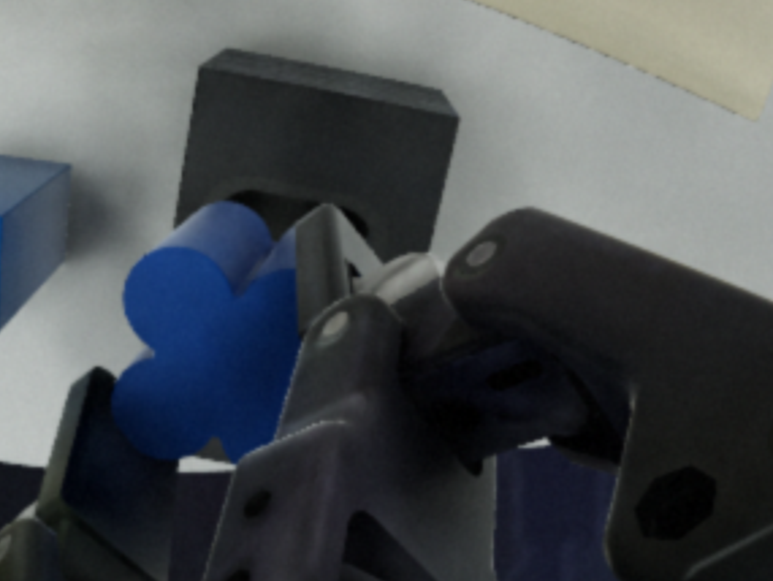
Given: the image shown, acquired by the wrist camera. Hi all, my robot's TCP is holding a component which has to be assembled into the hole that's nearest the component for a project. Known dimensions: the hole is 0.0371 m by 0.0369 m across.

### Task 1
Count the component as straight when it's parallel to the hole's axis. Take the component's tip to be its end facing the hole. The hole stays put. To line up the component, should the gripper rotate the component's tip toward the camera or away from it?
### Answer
Rotate the tip 3.0° toward the camera.

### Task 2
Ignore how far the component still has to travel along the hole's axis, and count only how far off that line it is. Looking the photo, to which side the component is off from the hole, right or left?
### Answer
Left

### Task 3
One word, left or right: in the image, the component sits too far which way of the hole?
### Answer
left

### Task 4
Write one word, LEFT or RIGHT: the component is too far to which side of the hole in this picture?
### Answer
LEFT

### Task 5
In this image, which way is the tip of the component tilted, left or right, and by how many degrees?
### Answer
Right, 4.6 degrees

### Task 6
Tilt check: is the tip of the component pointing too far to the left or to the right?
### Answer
right

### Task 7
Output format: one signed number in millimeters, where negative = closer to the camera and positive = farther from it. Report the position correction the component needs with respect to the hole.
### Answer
7

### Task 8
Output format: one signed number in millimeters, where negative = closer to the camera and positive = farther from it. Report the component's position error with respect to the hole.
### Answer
-7
